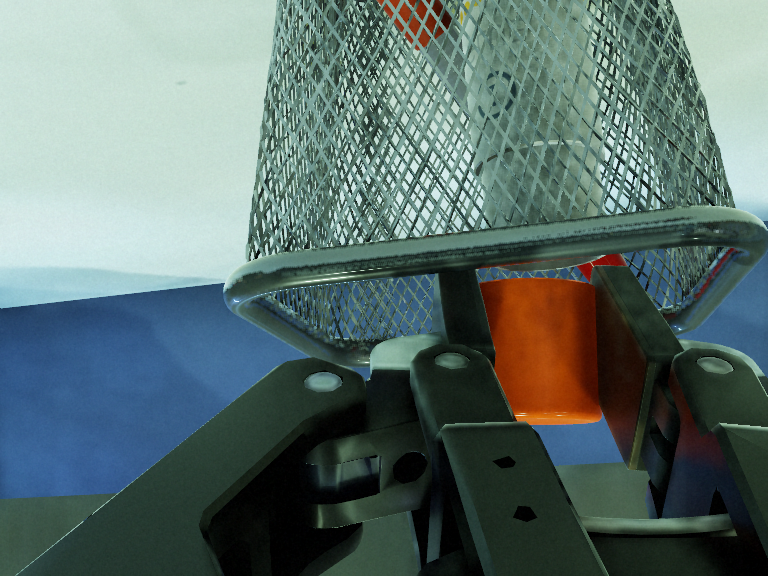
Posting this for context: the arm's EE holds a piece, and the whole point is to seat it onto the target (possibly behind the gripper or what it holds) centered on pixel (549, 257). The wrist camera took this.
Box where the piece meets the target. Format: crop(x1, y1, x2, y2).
crop(370, 150, 670, 450)
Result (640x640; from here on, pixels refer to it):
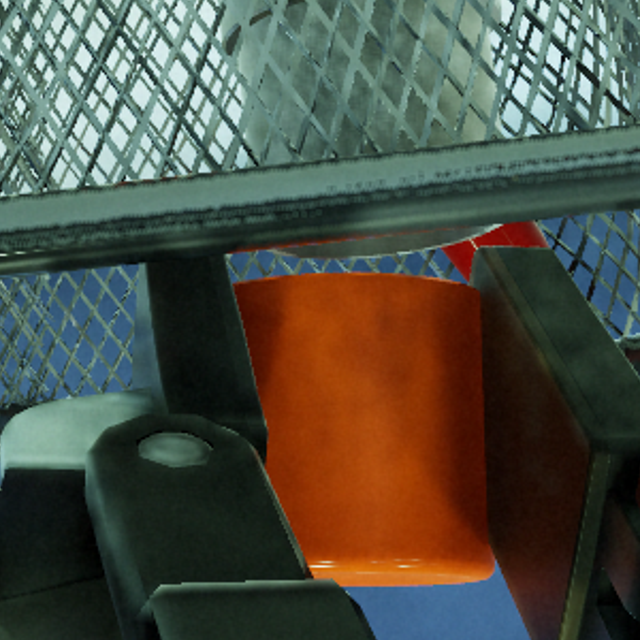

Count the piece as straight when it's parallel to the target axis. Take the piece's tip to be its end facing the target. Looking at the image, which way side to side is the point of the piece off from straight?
Right

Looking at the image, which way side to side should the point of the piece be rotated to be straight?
Left

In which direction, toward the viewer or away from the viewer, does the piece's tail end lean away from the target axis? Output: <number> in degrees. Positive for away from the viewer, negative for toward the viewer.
0.9

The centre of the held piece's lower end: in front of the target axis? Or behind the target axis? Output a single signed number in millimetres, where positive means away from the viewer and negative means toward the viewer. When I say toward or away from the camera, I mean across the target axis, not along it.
-2.3

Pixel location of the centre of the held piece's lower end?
[335, 302]

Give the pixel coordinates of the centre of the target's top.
[381, 228]

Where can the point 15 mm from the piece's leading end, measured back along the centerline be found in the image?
[339, 465]

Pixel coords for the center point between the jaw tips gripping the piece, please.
[334, 346]

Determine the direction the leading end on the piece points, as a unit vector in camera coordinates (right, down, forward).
[0.01, -0.98, 0.20]

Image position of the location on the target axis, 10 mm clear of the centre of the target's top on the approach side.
[393, 333]

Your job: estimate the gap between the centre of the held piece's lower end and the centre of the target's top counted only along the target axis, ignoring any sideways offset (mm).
7.1 mm

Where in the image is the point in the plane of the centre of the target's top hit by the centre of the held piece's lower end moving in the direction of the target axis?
[327, 228]
